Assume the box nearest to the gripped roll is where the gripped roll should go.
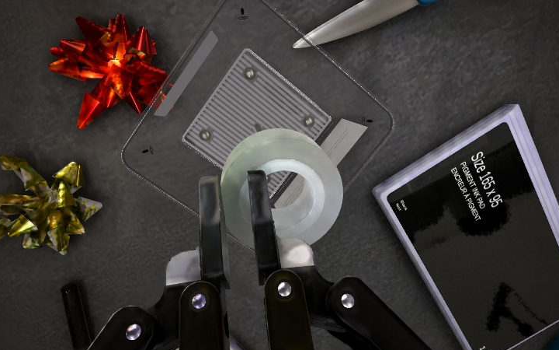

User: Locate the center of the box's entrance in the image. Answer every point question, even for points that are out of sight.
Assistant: [261, 140]
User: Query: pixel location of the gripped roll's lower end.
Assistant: [277, 183]
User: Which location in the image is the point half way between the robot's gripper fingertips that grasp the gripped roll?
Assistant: [235, 188]
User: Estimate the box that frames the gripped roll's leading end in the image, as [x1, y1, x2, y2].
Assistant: [220, 128, 330, 232]
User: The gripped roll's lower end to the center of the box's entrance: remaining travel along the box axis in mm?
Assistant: Can't tell exactly when looking along the axis: probably 0 to 17 mm. A look from the side would settle it.
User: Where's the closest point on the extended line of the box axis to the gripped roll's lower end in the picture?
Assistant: [261, 141]
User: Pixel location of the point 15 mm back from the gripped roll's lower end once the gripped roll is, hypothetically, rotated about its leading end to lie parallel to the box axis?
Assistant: [279, 191]
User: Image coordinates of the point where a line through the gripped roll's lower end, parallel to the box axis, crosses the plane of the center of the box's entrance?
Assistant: [276, 180]
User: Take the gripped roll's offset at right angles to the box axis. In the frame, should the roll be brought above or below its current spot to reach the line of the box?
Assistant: Above
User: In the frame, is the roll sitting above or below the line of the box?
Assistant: Below
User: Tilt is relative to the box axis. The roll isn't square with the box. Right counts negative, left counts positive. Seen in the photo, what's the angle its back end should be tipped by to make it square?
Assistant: 2°
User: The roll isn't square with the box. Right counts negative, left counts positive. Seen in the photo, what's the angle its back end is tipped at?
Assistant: -2°
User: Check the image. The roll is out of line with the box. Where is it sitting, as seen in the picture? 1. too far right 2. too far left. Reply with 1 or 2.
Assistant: 1
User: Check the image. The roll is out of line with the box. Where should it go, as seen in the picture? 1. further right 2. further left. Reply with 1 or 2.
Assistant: 2
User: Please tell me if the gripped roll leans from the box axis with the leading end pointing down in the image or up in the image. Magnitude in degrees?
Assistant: Up, 8°
